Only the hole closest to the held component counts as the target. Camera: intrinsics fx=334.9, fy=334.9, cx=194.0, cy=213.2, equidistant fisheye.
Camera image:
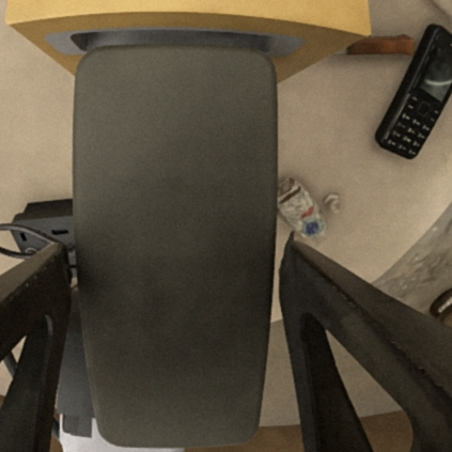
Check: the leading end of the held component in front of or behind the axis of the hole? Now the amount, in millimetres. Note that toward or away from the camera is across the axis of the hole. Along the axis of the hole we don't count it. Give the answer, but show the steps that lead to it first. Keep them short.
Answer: Leading end at (176, 48), hole at (175, 40)
Gap along the axis ≈ 4.1 mm
Pushed straight in, it lands at (176, 35)
Its miss has a component of 5.2 px toward the viewer
Scale that way ≈ 1.11 px/mm
Offset = 5.2 / 1.11 = 4.7 mm
So: in front, 4.7 mm

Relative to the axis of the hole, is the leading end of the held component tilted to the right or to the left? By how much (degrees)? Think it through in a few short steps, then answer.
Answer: Leading end at (176, 48)
50 mm back along its center line: (175, 229)
If it were straight, that would be at (175, 227)
The difference has a component of 0.0 px to the right
At about 3.63 px/mm, that's 0.0 / 3.63 = 0.0 mm
Its tail end leans asin(0.0 / 50) = 0° that way
So: 0°

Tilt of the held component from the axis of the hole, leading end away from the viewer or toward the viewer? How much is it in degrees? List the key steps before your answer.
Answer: If it were straight, the held component would be seen about 73° from end-on
It's seen about 68° from end-on
Its tail end leans 73 - 68 = 5° toward the viewer, so its leading end points away from the viewer
So: away, 5°

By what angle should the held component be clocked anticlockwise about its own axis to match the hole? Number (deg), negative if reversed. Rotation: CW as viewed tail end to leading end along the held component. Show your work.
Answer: Across its leading end, its midline runs from (91, 51) to (260, 52)
Matched to the hole, that would run from (91, 50) to (260, 53)
So it's rolled about 1° anticlockwise
So: -1
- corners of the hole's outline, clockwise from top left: (66, 34), (284, 37), (265, 54), (82, 52)
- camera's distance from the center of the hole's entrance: 10.2 cm
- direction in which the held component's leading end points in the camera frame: [0.00, -0.99, -0.11]
